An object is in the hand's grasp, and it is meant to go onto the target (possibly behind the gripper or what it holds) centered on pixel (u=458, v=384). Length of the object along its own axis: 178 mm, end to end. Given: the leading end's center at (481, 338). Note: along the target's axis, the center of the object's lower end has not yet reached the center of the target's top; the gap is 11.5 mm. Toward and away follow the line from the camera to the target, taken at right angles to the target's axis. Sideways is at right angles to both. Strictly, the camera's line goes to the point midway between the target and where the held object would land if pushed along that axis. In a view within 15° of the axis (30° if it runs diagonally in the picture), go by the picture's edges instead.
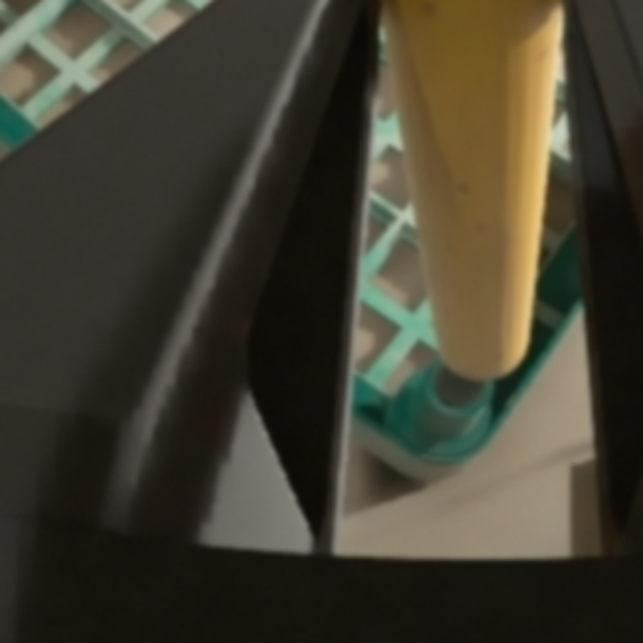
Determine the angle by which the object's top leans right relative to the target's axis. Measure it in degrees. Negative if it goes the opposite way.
-7
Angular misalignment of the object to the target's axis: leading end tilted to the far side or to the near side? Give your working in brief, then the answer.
Leading end at (481, 338)
50 mm back along its center line: (479, 272)
If it were straight, that would be at (534, 249)
The difference has a component of 43.7 px to the near side
At about 4.92 px/mm, that's 43.7 / 4.92 = 8.9 mm
Its top leans asin(8.9 / 50) = 10° that way, so its leading end points to the far side
Final answer: Far side
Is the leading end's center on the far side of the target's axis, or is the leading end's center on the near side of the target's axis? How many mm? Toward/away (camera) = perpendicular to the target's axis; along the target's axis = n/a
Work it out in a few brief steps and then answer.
Leading end at (481, 338), target at (458, 384)
Gap along the axis ≈ 11.5 mm
Pushed straight on, it lands at (471, 354)
Its miss has a component of 32.8 px to the far side
Scale that way ≈ 4.09 px/mm
Offset = 32.8 / 4.09 = 8.0 mm
Final answer: 8.0 mm to the far side
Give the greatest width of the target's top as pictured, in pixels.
71
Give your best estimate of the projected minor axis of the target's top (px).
64
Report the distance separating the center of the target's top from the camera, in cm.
27.5 cm
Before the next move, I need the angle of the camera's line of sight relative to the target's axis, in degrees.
20
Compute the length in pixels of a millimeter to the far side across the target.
4.1
